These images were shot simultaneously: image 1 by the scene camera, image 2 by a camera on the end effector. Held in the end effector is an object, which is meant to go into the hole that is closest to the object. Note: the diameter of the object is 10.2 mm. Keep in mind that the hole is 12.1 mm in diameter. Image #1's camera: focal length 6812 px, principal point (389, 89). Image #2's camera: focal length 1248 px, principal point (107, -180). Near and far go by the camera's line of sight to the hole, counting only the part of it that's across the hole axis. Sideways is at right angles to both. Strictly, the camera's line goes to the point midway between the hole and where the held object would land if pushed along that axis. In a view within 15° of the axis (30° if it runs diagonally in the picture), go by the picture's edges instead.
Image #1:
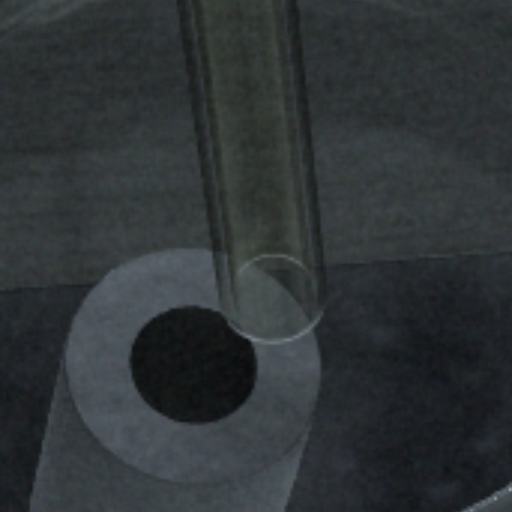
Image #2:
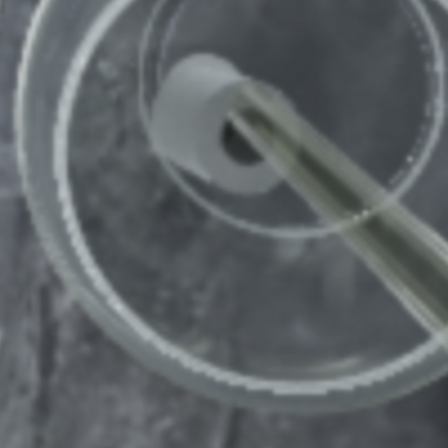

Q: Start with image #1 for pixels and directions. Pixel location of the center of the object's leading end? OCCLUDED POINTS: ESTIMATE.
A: (273, 295)
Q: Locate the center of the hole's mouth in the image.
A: (193, 364)
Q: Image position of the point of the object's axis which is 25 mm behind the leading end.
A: (259, 180)
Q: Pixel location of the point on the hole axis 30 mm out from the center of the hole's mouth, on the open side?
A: (228, 234)
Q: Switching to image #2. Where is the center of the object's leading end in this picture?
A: (251, 107)
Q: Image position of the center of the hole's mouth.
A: (248, 136)
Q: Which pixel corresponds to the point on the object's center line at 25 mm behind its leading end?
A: (286, 140)
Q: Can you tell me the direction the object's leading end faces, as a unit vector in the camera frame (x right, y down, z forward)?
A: [-0.16, -0.03, 0.99]
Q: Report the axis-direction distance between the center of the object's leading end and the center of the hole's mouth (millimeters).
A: 8.9
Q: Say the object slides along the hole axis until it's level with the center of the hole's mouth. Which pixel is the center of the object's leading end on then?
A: (238, 103)
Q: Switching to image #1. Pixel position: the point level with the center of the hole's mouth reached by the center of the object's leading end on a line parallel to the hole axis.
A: (262, 332)
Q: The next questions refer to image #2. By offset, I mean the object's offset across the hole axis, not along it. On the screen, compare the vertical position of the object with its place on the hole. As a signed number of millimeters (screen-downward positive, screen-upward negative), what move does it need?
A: +6.1 mm
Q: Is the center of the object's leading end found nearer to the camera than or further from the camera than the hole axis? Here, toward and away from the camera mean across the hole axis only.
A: Nearer
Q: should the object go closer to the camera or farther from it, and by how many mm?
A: farther from the camera, 4.3 mm
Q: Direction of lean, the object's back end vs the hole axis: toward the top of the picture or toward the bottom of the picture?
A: Down
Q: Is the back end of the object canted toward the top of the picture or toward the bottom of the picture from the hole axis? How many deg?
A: 10° down
